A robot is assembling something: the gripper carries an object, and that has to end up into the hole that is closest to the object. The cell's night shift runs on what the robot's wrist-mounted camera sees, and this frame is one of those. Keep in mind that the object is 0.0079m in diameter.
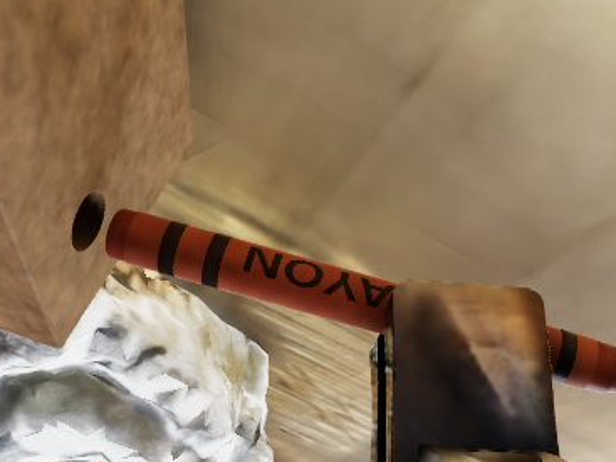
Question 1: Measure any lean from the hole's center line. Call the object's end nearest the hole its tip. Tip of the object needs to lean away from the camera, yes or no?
Yes
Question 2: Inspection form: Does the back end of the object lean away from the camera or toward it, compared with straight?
The back end leans 3° away from the camera.
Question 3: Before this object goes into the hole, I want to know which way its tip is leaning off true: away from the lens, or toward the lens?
Toward the lens
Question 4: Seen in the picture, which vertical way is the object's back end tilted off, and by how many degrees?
Up, 3°
